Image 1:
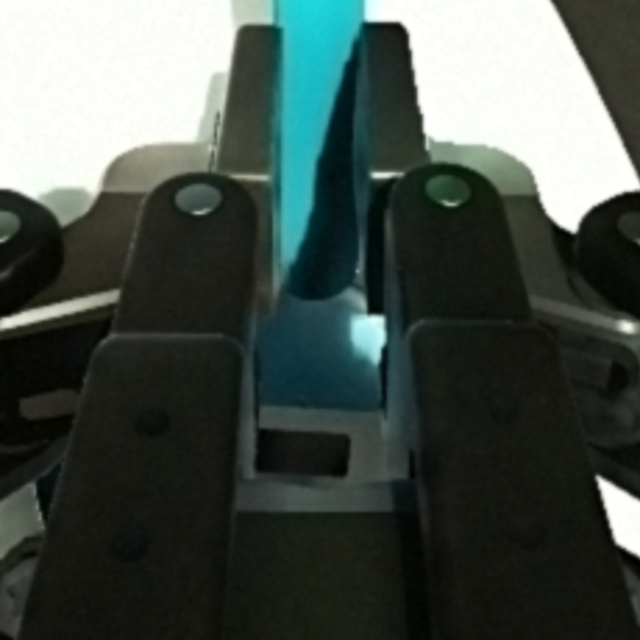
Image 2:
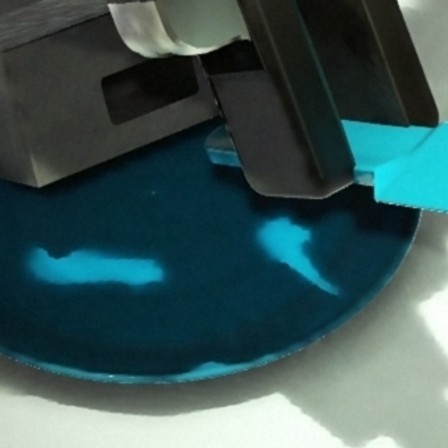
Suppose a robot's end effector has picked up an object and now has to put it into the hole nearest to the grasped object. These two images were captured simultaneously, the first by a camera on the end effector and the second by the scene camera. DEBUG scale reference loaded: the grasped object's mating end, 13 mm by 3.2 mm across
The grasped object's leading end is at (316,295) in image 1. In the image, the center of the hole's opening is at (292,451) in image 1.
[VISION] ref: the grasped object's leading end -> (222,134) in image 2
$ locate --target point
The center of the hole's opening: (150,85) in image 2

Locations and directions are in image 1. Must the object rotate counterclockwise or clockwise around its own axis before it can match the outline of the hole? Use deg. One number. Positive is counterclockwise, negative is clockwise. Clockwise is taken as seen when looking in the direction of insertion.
-11.4
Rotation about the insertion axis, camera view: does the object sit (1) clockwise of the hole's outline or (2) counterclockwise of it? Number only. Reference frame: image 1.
2
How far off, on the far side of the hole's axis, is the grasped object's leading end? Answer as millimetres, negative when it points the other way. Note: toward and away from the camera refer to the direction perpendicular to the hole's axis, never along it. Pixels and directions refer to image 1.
4.6
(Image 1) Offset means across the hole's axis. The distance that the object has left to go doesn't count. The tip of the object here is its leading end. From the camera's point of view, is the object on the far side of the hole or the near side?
The far side
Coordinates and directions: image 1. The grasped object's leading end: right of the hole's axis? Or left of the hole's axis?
right
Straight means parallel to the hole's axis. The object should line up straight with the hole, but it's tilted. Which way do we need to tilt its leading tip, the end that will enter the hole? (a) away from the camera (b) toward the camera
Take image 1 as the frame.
b
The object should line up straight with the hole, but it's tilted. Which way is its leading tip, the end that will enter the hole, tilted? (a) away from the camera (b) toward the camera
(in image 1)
a
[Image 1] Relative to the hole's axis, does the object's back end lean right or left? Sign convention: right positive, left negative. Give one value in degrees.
0.2
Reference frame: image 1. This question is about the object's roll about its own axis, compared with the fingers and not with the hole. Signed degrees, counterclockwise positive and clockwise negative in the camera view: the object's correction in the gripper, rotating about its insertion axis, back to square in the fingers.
-6.3°
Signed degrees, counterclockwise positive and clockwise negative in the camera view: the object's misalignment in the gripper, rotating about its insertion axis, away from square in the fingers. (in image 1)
6.3°
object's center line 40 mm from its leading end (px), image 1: (318,73)
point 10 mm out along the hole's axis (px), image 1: (292,403)
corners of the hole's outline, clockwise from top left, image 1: (240,426), (351,434), (347,478), (231,470)
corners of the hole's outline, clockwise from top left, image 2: (98,79), (188,44), (200,92), (112,127)
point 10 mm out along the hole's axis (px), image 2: (179,90)
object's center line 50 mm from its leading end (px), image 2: (393,155)
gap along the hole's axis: 27.1 mm
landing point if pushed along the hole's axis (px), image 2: (141,119)
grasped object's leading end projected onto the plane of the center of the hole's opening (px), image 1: (316,429)
